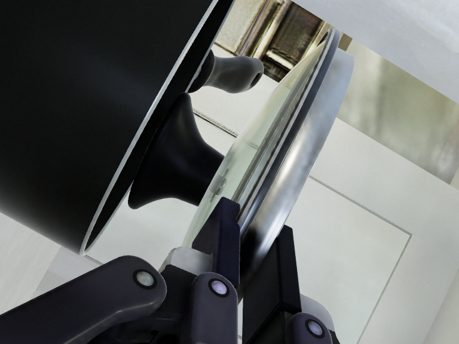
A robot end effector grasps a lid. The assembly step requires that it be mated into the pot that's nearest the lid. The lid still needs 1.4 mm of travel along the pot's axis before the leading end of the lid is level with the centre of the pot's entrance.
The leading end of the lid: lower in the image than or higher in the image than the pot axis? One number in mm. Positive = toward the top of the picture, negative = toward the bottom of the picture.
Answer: -23.3
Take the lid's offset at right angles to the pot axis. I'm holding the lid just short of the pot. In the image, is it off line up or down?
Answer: down
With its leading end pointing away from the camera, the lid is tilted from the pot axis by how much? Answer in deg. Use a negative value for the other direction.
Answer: 6.5
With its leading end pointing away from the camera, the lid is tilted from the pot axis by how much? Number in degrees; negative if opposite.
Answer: 6.5
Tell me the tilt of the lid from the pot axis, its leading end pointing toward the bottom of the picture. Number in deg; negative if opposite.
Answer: 1.5
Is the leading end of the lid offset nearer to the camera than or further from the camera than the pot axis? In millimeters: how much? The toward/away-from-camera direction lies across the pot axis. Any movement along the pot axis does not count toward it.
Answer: Unclear from this view: probably between 25.0 mm nearer and 2.0 mm further. A closer look or another angle would help.
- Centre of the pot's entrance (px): (172, 104)
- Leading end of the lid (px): (149, 148)
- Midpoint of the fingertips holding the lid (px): (240, 237)
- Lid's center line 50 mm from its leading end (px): (243, 198)
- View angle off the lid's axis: 80.6 deg
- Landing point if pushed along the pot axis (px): (147, 147)
